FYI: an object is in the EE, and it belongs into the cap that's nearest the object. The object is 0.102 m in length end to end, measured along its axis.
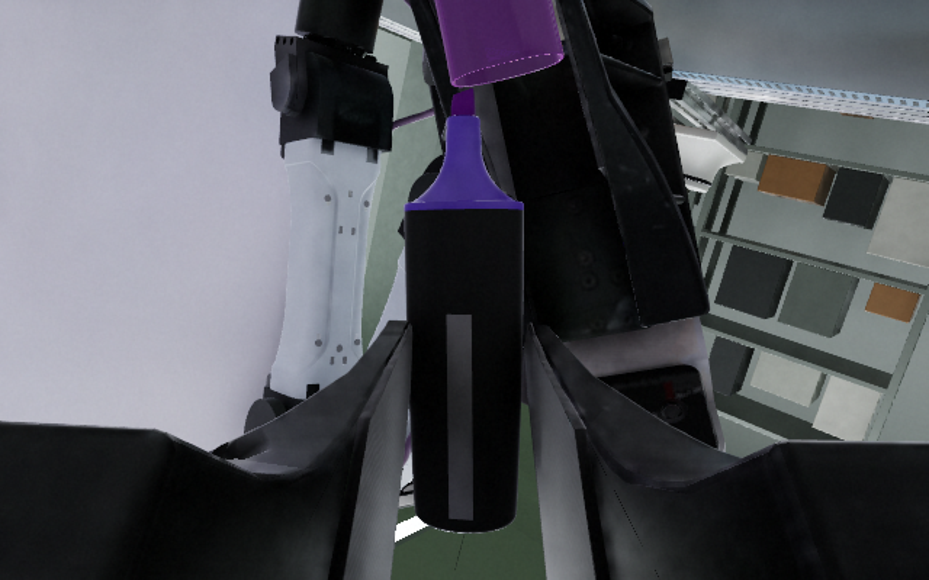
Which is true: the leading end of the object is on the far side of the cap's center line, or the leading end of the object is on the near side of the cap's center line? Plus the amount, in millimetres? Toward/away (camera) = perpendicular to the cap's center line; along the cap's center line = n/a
near side, 6.2 mm
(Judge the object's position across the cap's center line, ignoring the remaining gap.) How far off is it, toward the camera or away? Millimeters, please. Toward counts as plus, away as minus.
+6.2 mm
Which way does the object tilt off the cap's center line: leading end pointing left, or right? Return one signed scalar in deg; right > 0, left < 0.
12
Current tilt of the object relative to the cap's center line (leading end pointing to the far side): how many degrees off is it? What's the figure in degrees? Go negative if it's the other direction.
2
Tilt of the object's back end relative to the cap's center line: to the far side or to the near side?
near side
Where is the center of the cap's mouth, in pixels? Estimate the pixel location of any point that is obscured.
(507, 70)
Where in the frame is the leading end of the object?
(463, 88)
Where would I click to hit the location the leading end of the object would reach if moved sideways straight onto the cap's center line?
(509, 83)
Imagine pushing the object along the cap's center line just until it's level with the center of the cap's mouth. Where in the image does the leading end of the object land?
(460, 75)
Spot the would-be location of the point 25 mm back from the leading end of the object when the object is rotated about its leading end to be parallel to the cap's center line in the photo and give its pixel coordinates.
(486, 197)
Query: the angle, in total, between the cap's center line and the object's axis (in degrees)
12°
